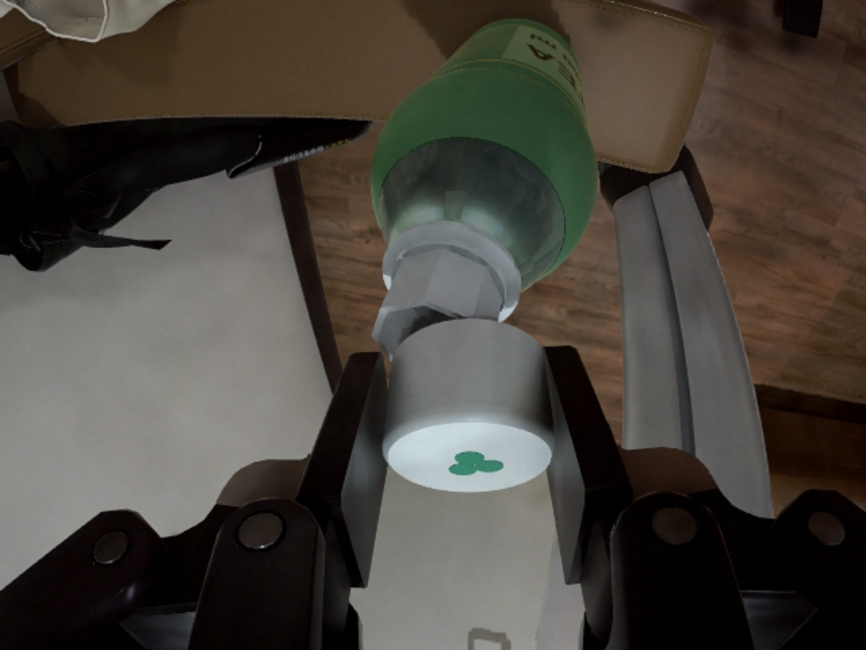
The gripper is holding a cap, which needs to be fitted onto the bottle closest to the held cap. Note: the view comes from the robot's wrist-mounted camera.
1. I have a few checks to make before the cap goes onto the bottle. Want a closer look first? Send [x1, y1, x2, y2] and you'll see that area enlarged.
[280, 280, 650, 650]
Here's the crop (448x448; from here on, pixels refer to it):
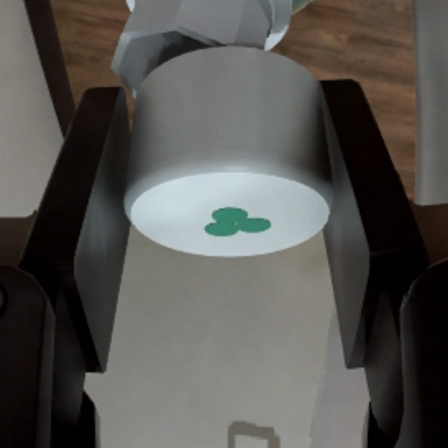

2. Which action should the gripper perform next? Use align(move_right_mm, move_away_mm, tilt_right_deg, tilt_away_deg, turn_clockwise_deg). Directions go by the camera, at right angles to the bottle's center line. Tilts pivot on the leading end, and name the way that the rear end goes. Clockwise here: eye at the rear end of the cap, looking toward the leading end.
align(-9.1, 0.5, -12, 3, 0)
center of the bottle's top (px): (180, 78)
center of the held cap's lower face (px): (229, 111)
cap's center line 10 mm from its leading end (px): (230, 166)
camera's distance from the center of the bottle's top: 8.8 cm
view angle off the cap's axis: 53°
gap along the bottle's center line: 3.8 mm
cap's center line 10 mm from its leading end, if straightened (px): (215, 164)
